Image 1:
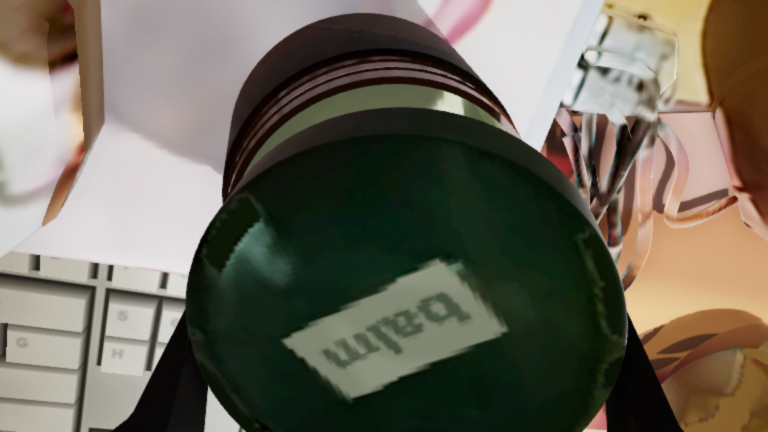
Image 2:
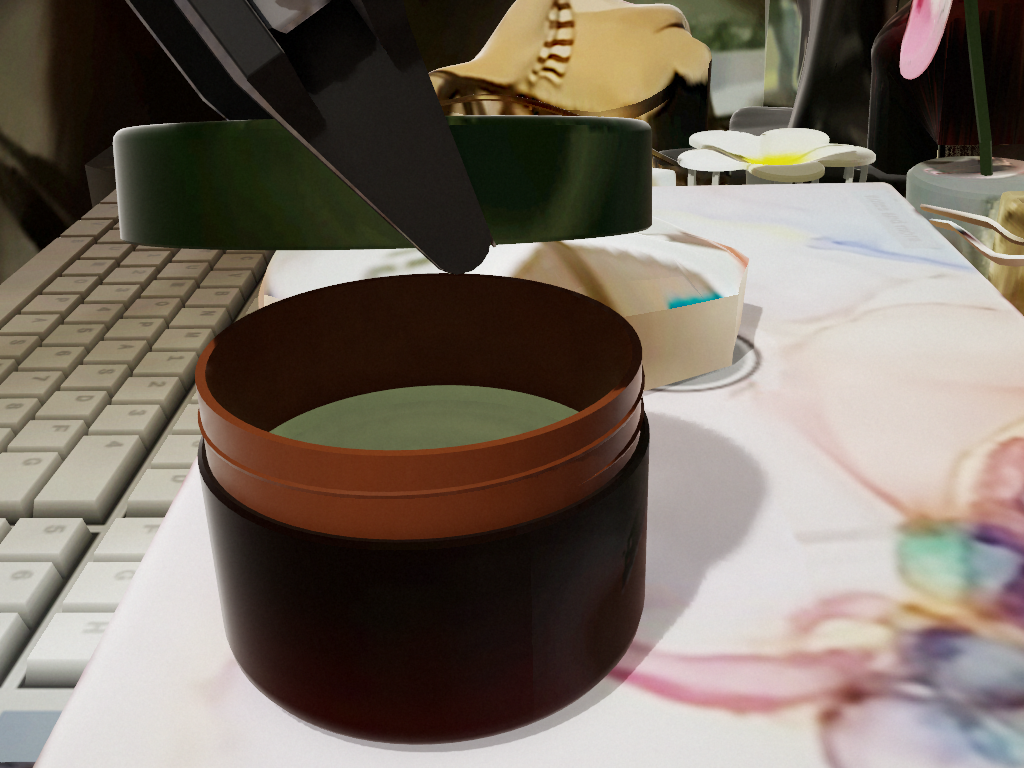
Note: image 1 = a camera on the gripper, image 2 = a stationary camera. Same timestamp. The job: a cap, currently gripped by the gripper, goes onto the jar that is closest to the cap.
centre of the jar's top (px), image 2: (420,348)
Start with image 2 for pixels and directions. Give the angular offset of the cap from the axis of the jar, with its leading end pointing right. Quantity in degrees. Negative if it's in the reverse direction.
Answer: -2
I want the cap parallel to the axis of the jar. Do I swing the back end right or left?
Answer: left
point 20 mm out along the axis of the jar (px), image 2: (413,233)
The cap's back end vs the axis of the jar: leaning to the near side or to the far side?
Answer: far side
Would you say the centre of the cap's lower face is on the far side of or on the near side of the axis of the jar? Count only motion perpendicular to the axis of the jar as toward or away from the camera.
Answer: near side
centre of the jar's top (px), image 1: (387,229)
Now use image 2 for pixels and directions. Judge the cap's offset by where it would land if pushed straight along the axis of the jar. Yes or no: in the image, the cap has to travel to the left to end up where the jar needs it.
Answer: No
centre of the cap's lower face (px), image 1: (404,297)
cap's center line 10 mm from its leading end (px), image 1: (401,327)
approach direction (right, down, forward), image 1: [-0.15, -0.51, 0.84]
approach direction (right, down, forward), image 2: [0.02, 0.90, 0.43]
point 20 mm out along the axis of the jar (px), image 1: (402,281)
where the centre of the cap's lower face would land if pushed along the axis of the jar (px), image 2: (400,352)
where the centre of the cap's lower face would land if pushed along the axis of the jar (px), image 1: (388,241)
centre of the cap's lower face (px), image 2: (392,230)
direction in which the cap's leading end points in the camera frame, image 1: [0.09, -0.45, 0.89]
